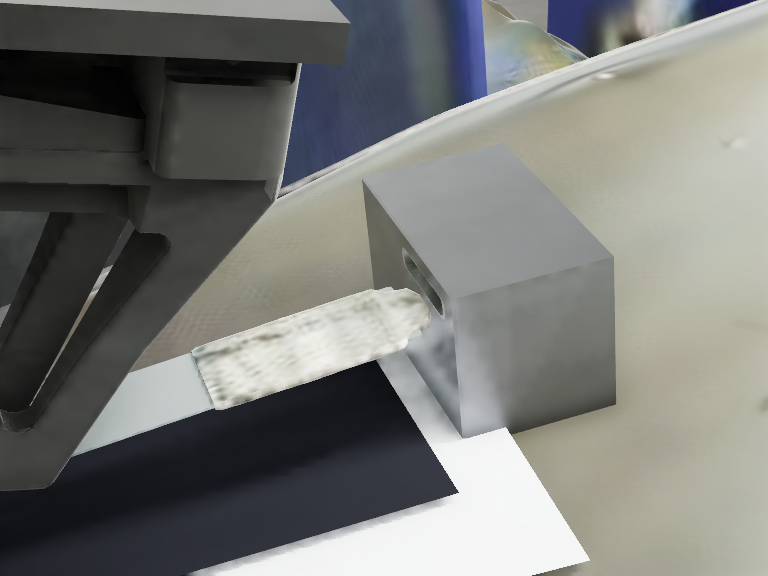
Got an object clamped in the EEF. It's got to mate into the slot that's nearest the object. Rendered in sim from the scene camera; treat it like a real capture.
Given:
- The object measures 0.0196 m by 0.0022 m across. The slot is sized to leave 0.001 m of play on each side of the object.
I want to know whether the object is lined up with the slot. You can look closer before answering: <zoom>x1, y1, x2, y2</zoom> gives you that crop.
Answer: <zoom>100, 90, 570, 560</zoom>
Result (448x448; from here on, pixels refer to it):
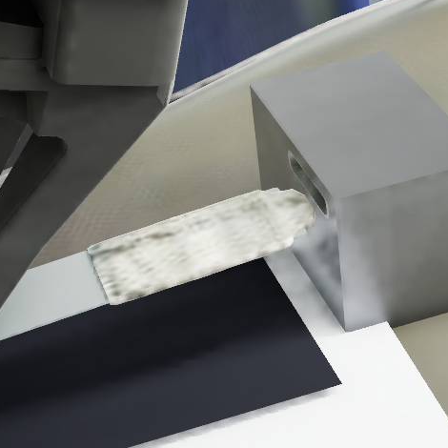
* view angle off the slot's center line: 75°
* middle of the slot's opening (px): (307, 183)
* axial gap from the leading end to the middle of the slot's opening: 2.6 mm
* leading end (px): (309, 205)
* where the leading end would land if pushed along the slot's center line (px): (322, 202)
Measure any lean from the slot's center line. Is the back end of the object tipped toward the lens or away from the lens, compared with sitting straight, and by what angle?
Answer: Away from the lens, 2°
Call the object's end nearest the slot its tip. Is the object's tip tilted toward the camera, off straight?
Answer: Yes.
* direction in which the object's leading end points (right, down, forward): [0.93, -0.31, 0.19]
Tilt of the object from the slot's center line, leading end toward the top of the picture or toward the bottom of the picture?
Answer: up
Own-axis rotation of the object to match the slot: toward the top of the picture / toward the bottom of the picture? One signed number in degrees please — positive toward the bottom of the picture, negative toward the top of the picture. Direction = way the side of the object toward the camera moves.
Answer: -3
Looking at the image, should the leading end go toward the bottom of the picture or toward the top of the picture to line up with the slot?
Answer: up
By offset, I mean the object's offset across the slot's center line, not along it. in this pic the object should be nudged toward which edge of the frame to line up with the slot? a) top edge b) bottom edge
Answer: a
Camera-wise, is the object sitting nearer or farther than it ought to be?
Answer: nearer
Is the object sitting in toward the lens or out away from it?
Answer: in
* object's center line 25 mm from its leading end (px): (190, 245)
